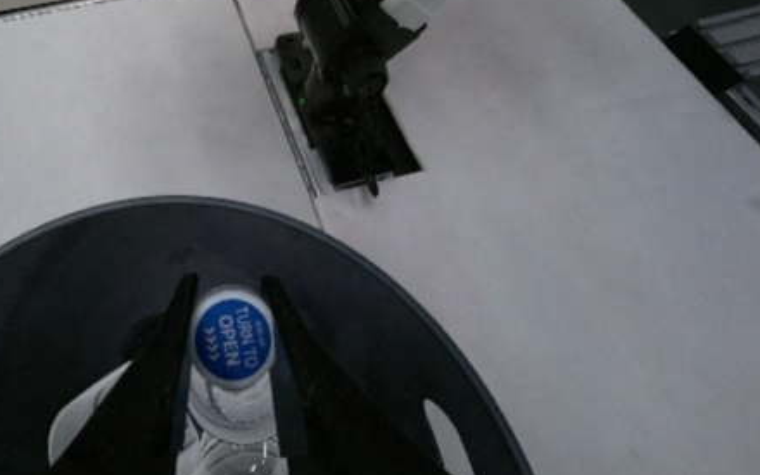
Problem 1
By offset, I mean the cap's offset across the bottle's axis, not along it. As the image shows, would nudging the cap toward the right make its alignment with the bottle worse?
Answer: No
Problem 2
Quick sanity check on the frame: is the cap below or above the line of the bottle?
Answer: Above
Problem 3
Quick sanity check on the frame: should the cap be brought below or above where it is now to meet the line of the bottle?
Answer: Below
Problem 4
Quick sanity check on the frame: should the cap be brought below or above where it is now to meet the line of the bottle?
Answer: Below
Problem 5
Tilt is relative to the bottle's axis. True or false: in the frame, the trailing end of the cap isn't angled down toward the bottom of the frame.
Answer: False
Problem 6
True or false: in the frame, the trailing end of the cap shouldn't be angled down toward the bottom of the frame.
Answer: True
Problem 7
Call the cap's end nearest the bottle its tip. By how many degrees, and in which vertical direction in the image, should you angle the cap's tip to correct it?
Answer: 10° down
